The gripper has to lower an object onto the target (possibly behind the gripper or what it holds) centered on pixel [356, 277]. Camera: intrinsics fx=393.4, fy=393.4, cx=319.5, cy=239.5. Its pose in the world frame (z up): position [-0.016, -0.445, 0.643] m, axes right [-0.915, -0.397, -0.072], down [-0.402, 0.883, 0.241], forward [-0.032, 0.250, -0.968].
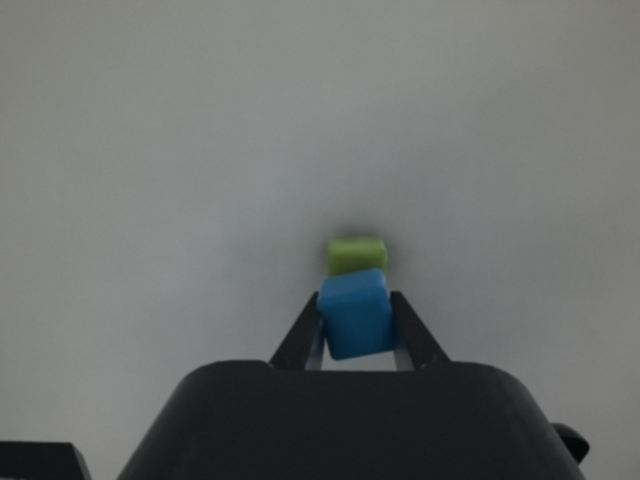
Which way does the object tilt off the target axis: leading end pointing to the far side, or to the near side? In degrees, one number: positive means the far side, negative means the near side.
0

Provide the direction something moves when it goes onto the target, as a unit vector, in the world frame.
[0.00, 0.00, -1.00]

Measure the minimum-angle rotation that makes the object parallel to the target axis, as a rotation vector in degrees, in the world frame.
[0, 0, 0]

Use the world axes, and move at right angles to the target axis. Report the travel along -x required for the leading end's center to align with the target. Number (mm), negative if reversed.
-2.7

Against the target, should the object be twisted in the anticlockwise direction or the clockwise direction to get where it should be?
clockwise

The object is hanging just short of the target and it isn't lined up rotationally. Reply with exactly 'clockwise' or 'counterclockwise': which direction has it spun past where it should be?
counterclockwise

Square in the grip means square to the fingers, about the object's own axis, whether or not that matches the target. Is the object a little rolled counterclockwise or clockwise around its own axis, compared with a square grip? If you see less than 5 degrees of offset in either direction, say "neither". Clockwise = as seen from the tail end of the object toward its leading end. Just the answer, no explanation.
Counterclockwise

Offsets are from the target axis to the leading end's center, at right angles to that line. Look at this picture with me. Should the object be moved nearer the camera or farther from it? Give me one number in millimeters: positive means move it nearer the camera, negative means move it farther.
+6.4 mm

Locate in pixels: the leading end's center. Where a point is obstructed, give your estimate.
[357, 299]

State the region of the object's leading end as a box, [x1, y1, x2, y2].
[321, 265, 392, 331]

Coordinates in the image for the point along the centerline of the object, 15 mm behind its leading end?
[357, 314]

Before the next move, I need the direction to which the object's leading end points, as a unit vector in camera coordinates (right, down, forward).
[0.08, -0.24, 0.97]

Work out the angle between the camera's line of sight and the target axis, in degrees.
19

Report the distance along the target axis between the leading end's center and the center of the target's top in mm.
10.6 mm

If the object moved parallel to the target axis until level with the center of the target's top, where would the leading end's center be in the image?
[356, 290]
